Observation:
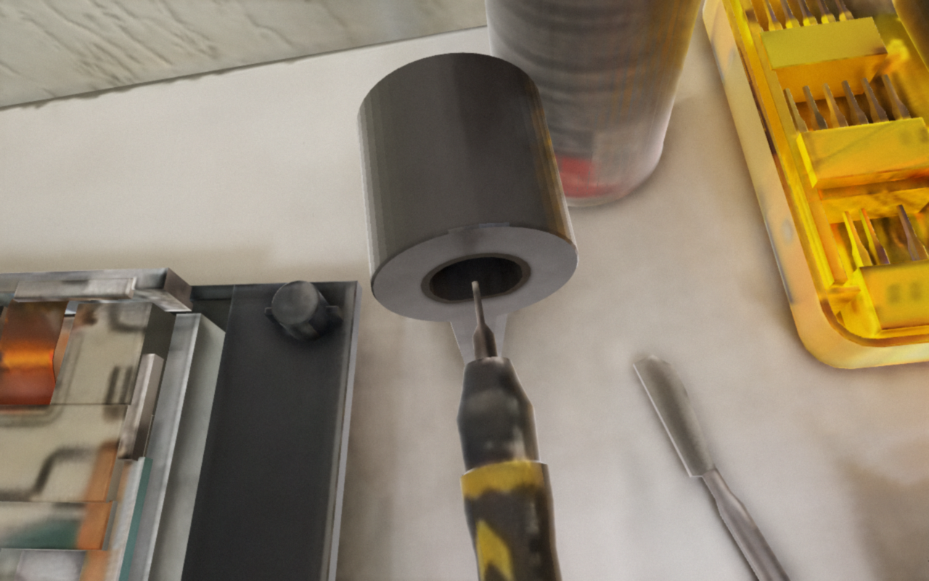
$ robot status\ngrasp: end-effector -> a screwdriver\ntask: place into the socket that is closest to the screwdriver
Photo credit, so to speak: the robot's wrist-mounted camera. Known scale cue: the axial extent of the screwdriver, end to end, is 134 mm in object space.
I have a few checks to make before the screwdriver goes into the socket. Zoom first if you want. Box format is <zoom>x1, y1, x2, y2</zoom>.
<zoom>280, 180, 650, 550</zoom>
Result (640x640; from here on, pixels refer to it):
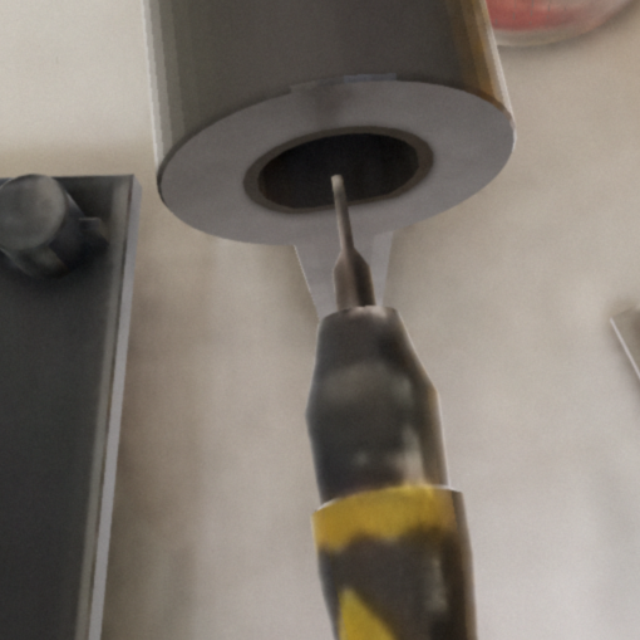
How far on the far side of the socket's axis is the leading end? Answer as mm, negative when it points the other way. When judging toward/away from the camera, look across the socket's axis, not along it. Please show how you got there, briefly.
Leading end at (337, 177), socket at (338, 174)
Gap along the axis ≈ 1.5 mm
Pushed straight in, it lands at (335, 165)
Its miss has a component of 9.1 px nearer to the camera
Scale that way ≈ 3.88 px/mm
Offset = 9.1 / 3.88 = 2.3 mm
=> -2.3
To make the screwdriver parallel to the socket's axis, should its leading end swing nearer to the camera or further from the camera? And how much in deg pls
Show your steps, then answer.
Leading end at (337, 177)
30 mm back along its center line: (377, 446)
If it were straight, that would be at (381, 446)
The difference has a component of 0.1 px further from the camera
At about 2.13 px/mm, that's 0.1 / 2.13 = 0.0 mm
Its tail end leans asin(0.0 / 30) = 0° that way
=> 0 degrees
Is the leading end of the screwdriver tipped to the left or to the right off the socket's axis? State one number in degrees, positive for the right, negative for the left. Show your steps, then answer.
Leading end at (337, 177)
30 mm back along its center line: (377, 446)
If it were straight, that would be at (381, 446)
The difference has a component of 4.0 px to the left
At about 10.04 px/mm, that's 4.0 / 10.04 = 0.4 mm
Its tail end leans asin(0.4 / 30) = 1° that way, so its leading end points to the right
=> +1
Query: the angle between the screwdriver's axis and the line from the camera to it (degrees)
65 degrees
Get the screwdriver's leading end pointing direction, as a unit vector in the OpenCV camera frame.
[-0.13, -0.90, 0.42]
